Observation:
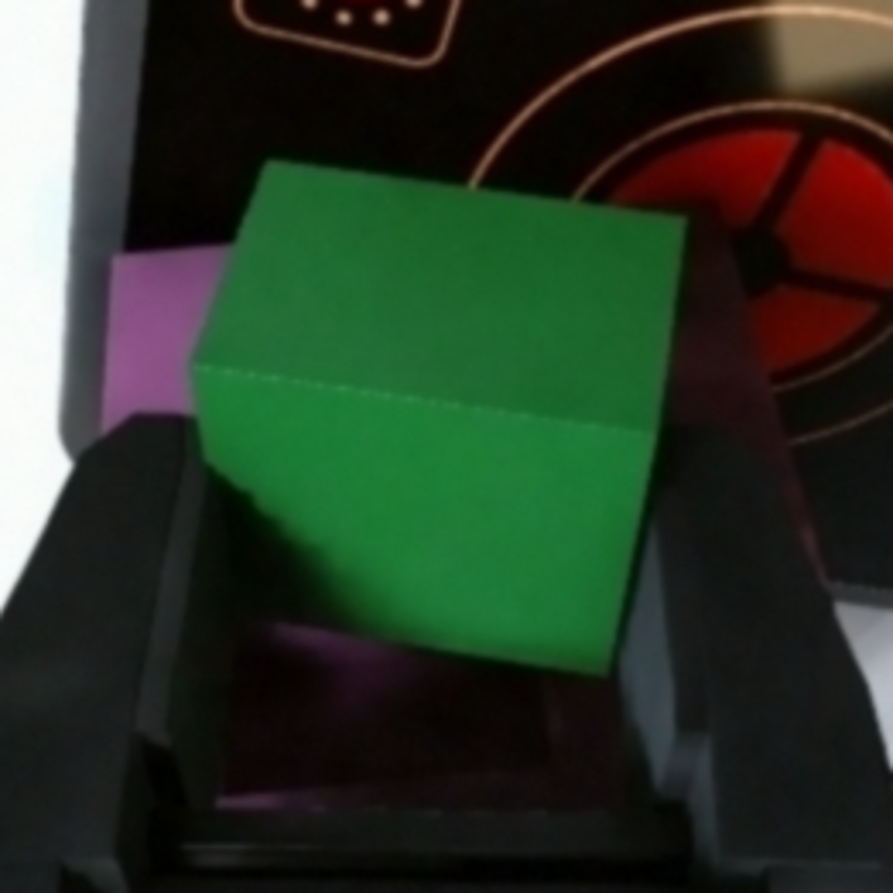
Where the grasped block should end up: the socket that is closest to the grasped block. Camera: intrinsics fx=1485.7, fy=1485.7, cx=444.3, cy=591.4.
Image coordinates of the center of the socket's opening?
[371, 668]
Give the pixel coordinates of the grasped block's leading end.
[441, 543]
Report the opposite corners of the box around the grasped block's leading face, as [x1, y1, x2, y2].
[232, 424, 635, 677]
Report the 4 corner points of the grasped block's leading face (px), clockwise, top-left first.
[293, 424], [635, 477], [607, 677], [232, 615]
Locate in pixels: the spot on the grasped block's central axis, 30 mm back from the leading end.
[446, 342]
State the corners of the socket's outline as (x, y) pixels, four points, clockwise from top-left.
[193, 582], [534, 548], [566, 763], [190, 800]
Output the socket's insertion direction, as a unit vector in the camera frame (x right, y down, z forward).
[0.05, 0.57, 0.82]
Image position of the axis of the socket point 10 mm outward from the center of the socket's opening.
[363, 622]
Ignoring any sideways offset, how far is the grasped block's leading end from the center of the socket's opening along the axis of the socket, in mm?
24.9 mm
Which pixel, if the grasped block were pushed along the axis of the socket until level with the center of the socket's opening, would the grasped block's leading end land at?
[452, 668]
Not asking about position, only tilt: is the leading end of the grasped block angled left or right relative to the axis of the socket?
left
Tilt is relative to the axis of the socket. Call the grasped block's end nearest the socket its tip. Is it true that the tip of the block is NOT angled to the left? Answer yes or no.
no
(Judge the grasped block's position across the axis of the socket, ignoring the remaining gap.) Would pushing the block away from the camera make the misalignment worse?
No
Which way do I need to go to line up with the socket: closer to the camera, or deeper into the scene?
Deeper into the scene.
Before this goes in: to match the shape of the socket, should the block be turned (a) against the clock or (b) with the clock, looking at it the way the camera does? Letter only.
a
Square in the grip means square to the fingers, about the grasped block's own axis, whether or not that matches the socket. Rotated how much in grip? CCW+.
-10°
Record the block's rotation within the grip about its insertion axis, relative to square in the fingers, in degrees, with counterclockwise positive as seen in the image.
-10°
